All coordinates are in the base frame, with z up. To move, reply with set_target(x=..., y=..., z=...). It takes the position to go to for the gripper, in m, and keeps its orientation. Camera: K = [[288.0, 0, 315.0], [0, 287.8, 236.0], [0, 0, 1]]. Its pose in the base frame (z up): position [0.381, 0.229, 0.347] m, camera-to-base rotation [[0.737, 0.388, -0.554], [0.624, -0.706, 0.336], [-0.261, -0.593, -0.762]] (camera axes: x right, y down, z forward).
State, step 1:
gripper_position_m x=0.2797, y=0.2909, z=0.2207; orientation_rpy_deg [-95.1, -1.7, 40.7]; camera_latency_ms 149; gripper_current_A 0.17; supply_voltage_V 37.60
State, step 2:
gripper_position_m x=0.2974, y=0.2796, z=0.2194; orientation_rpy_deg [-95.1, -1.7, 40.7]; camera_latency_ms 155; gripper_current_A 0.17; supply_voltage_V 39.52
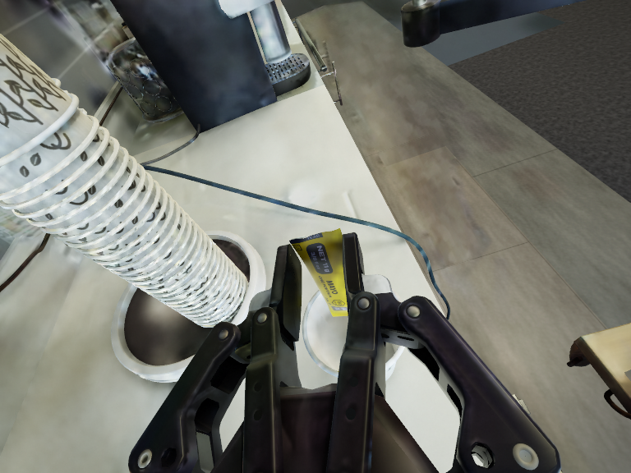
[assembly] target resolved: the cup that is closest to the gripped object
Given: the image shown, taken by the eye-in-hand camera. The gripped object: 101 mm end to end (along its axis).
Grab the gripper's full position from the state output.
x=0.2974, y=0.2796, z=0.2194
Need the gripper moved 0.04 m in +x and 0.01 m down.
set_target(x=0.3374, y=0.2796, z=0.2094)
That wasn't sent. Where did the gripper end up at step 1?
x=0.2797, y=0.2909, z=0.2207
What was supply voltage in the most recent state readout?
39.52 V
